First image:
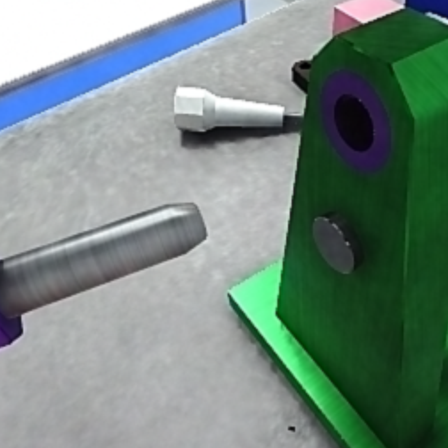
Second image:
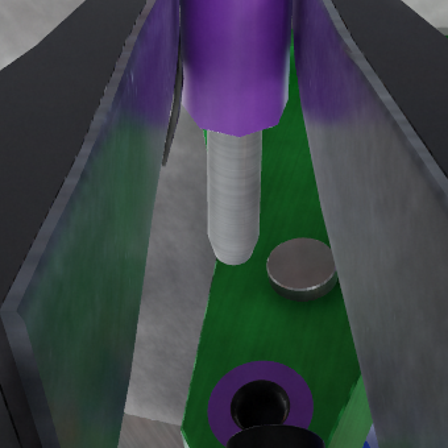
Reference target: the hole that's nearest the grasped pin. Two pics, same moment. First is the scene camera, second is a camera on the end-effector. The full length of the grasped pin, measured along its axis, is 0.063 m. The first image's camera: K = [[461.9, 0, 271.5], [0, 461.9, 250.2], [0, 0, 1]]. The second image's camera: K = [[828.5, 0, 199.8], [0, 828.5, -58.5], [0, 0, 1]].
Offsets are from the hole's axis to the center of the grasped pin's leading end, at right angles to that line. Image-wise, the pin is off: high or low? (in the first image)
Low
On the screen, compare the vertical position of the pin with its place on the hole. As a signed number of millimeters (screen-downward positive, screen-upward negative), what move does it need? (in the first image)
-2 mm
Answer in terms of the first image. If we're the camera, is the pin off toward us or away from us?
away from us
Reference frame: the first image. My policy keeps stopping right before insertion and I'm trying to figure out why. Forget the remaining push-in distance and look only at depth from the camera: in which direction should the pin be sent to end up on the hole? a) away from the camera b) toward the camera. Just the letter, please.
b
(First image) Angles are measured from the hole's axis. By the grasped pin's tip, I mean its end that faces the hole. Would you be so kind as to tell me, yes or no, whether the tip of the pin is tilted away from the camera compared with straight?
No
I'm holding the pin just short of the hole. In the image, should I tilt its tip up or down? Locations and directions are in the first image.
Up
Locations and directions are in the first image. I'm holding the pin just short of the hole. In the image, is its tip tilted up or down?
Down
